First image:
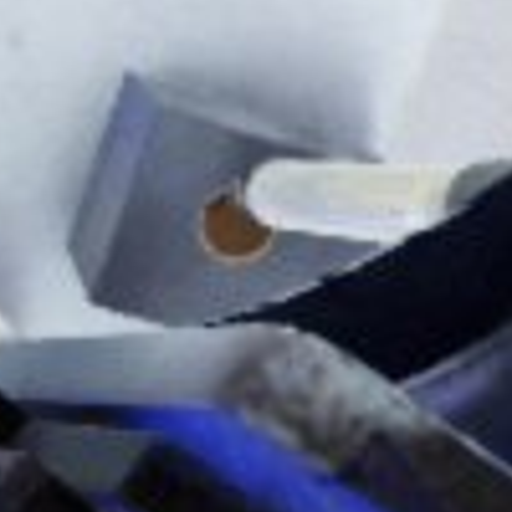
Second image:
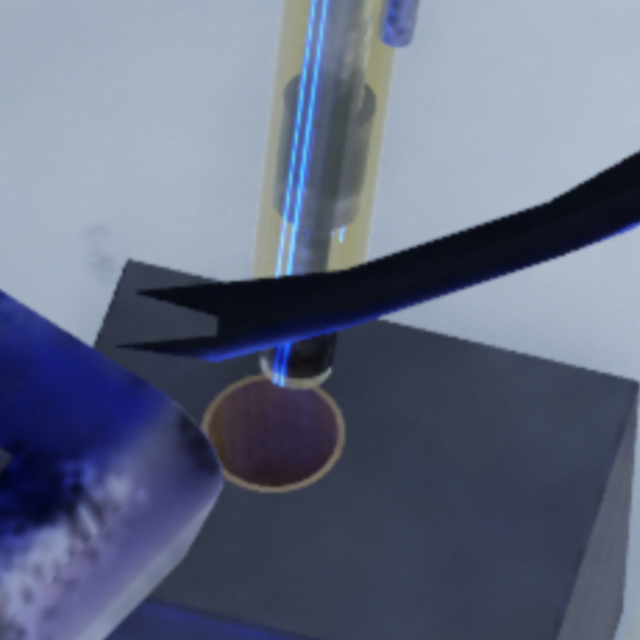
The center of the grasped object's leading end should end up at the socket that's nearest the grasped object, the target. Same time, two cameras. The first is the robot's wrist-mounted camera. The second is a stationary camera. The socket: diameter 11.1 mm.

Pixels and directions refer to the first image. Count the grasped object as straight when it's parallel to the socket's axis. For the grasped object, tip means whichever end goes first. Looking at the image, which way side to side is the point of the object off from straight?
Left
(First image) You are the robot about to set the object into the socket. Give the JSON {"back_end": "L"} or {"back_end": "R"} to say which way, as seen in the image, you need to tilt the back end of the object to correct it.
{"back_end": "L"}
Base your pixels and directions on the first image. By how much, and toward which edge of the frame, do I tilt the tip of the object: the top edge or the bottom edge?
10° toward the top edge
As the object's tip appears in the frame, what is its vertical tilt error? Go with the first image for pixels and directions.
Tip tilted down
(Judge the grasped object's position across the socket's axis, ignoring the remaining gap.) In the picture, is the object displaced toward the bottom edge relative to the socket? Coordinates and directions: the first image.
No
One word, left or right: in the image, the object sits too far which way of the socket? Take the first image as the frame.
right
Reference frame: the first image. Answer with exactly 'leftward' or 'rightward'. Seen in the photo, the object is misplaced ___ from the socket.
rightward
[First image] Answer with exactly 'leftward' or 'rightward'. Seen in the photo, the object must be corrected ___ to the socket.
leftward
